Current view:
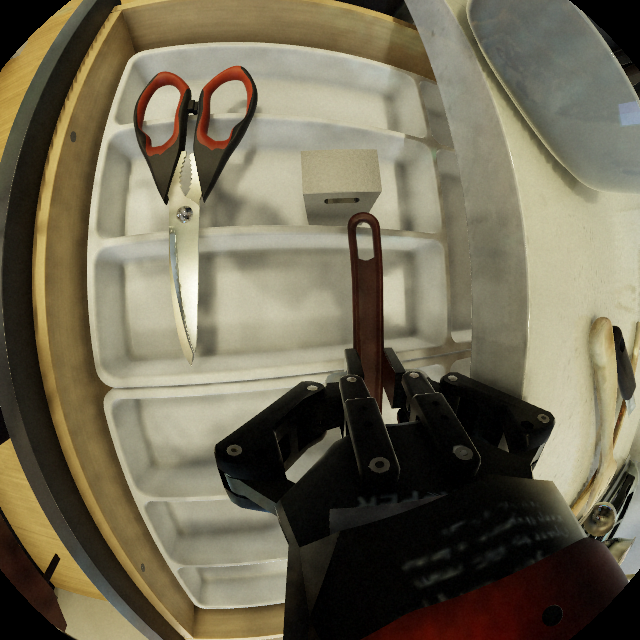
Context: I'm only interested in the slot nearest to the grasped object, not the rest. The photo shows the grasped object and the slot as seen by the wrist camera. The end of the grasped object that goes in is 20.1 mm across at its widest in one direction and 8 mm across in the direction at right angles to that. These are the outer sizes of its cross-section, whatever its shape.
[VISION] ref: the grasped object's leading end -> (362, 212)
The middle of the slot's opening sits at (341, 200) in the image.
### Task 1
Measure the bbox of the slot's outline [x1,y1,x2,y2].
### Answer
[324, 197, 360, 203]
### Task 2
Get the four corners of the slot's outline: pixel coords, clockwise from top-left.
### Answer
(324, 198), (360, 197), (358, 202), (324, 203)
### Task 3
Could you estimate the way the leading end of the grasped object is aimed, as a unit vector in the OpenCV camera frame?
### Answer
[-0.05, -0.99, -0.10]
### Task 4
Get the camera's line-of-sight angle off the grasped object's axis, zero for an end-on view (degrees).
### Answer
74.1°
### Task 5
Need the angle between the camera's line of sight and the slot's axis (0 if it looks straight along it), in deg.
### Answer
71.1°
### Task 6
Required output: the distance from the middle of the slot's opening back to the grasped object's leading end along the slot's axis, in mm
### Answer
7.9 mm
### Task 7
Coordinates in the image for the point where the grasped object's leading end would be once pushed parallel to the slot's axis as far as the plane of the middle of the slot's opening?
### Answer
(361, 200)
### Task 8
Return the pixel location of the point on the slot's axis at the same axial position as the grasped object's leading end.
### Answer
(342, 212)
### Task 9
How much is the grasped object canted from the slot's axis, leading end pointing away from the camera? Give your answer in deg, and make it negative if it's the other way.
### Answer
-0.4
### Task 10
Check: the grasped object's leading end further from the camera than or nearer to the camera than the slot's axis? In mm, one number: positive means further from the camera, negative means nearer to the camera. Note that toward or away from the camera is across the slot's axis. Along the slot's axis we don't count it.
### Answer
+1.7
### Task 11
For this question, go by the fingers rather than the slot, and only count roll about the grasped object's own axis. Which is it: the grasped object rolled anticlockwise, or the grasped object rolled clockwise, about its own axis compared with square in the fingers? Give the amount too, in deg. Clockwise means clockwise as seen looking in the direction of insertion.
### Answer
Anticlockwise, 8.3°
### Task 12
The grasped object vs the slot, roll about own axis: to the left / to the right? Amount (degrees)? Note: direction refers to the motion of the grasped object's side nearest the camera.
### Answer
Left, 8.4°
